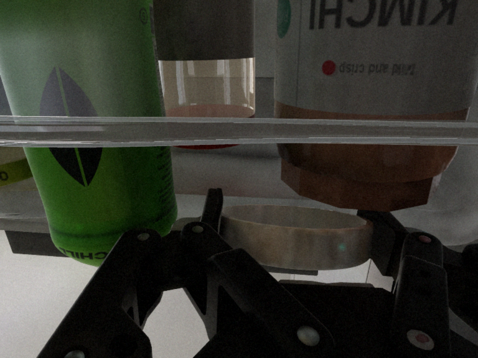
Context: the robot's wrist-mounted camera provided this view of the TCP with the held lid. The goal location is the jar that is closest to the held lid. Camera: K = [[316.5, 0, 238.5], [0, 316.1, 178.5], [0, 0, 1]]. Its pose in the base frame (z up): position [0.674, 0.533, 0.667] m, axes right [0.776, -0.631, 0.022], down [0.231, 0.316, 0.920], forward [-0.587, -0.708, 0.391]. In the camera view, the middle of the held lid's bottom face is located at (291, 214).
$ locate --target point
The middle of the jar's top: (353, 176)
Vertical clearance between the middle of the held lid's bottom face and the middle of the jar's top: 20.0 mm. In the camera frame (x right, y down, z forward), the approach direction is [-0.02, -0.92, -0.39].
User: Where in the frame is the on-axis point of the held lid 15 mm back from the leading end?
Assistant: (289, 244)

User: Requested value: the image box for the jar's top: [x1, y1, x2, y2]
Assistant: [280, 153, 437, 211]

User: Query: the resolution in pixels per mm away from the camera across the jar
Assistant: 0.8

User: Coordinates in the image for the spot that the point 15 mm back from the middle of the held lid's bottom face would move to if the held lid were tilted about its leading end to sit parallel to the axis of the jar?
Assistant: (290, 240)

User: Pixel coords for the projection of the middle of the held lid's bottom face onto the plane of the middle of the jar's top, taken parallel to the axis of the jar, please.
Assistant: (293, 176)

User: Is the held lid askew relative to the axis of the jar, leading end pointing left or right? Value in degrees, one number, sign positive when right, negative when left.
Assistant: -1

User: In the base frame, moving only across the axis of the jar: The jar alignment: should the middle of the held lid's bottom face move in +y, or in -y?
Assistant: -y

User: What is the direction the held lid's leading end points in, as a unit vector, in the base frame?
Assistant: [-0.16, -0.32, -0.93]

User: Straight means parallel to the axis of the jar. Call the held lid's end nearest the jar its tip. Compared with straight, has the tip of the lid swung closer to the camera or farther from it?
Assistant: farther

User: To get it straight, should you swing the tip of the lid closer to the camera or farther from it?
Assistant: closer

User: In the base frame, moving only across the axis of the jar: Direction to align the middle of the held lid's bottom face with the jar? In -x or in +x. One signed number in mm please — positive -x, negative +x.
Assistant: -21.9

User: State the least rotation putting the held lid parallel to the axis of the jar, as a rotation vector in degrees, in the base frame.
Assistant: [19, -10, 0]

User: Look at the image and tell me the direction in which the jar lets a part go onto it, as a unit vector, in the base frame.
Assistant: [0.00, 0.00, -1.00]

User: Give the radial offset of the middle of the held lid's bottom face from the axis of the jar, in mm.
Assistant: 27.3 mm
